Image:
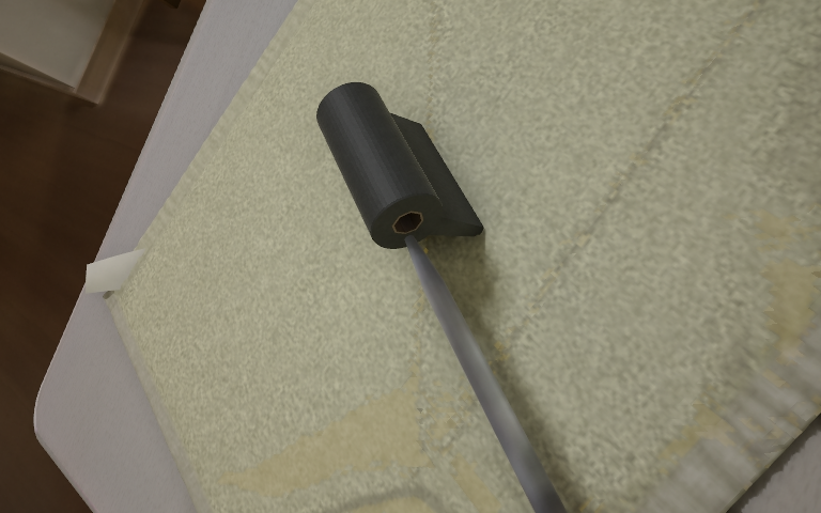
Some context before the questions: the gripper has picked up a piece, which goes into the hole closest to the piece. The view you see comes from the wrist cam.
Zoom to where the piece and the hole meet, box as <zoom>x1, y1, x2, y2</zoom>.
<zoom>350, 170, 500, 320</zoom>
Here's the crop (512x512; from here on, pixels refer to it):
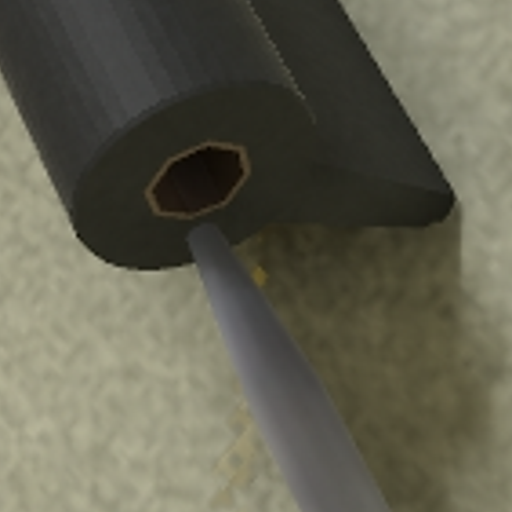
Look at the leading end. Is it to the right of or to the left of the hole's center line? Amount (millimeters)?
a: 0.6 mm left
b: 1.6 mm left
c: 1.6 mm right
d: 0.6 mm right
b
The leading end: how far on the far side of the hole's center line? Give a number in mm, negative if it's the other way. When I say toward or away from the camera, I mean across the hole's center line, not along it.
3.9
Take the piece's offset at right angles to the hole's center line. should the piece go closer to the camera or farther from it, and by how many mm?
closer to the camera, 3.9 mm
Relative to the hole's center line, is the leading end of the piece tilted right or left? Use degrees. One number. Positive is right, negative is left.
0
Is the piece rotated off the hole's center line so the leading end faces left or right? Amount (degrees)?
0 degrees
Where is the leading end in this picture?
(200,230)
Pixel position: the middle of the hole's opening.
(198,182)
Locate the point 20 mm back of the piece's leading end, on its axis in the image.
(297,424)
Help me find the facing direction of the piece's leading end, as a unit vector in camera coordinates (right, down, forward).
[-0.37, -0.75, 0.55]
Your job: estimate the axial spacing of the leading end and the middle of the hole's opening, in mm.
1.6 mm
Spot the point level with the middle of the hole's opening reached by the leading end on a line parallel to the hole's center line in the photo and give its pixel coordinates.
(193,216)
